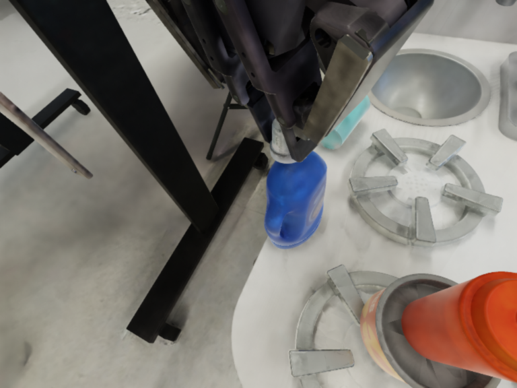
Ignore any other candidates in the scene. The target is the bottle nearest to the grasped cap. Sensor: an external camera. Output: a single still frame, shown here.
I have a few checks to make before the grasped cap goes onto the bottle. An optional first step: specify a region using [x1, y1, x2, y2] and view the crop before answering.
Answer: [250, 110, 350, 210]
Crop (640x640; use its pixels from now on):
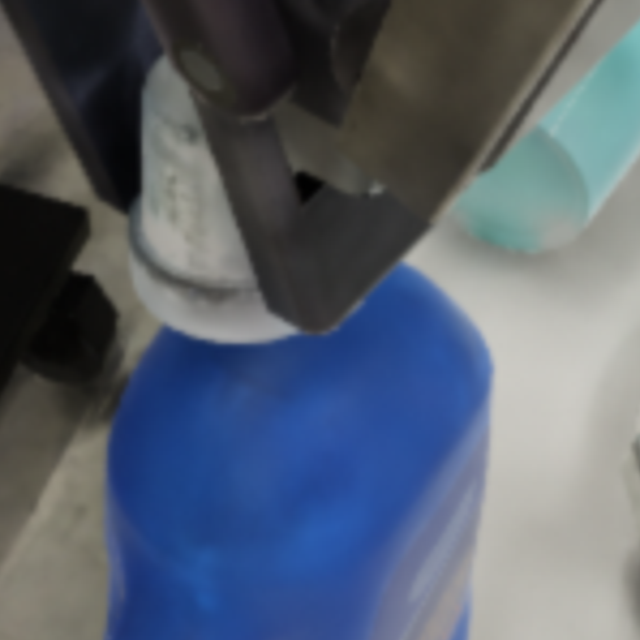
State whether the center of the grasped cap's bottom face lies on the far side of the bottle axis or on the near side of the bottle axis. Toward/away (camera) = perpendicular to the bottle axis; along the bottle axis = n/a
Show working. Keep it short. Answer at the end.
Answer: Lower end at (246, 265), bottle at (286, 329)
Gap along the axis ≈ 7.0 mm
Pushed straight on, it lands at (246, 304)
Its miss has a component of 25.1 px to the far side
Scale that way ≈ 6.98 px/mm
Offset = 25.1 / 6.98 = 3.6 mm
So: Far side
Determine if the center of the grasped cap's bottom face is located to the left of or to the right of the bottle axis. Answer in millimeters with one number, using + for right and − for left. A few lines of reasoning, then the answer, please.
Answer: Lower end at (246, 265), bottle at (286, 329)
Gap along the axis ≈ 7.0 mm
Pushed straight on, it lands at (246, 304)
Its miss has a component of 40.4 px left
Scale that way ≈ 8.86 px/mm
Offset = 40.4 / 8.86 = 4.6 mm
So: -4.6
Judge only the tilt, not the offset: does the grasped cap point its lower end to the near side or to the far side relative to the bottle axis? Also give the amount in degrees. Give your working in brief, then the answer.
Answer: If it were straight, the grasped cap would be seen about 40° from end-on
It's seen about 48° from end-on
Its upper end leans 48 - 40 = 8° to the far side, so its lower end points to the near side
So: 8° to the near side
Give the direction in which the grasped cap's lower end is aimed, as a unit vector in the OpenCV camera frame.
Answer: [0.12, 0.63, 0.77]
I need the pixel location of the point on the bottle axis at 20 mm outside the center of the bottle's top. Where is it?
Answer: (289, 209)
